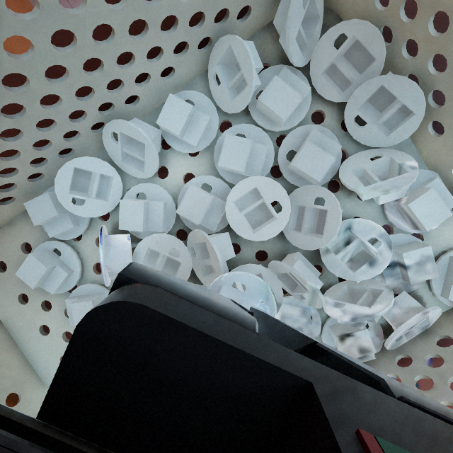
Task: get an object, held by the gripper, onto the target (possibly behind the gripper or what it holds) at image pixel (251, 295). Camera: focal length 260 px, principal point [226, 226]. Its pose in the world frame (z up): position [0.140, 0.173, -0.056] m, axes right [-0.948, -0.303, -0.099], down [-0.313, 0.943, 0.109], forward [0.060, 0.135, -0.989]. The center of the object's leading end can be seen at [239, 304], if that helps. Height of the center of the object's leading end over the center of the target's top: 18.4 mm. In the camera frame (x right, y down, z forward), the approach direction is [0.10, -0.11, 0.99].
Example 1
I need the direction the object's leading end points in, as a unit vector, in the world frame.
[0.00, -0.07, -1.00]

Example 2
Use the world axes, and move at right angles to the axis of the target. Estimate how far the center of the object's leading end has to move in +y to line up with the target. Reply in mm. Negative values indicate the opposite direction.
0.7

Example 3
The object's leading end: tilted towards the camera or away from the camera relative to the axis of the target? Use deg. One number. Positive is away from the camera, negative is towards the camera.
-4

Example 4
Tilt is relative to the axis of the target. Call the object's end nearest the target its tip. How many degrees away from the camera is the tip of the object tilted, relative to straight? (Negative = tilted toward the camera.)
-4°

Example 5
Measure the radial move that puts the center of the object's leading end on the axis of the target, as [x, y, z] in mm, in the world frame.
[-5.7, 0.7, 0.0]

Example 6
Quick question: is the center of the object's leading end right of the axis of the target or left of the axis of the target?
Left

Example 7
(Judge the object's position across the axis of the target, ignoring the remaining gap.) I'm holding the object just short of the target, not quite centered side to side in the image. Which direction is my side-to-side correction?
Rightward.

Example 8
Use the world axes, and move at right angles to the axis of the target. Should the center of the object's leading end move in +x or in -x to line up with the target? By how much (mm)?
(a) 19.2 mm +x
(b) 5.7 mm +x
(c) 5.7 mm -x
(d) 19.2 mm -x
c

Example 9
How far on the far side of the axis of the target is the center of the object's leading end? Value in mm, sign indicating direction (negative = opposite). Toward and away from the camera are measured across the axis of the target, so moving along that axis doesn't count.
-2.1

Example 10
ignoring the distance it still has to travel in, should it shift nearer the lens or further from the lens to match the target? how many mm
further from the lens, 2.1 mm

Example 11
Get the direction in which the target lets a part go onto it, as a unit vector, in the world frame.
[0.00, 0.00, -1.00]
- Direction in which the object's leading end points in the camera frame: [0.12, -0.18, 0.98]
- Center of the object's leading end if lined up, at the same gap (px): [251, 310]
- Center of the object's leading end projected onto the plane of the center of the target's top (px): [241, 290]
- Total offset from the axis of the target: 5.8 mm
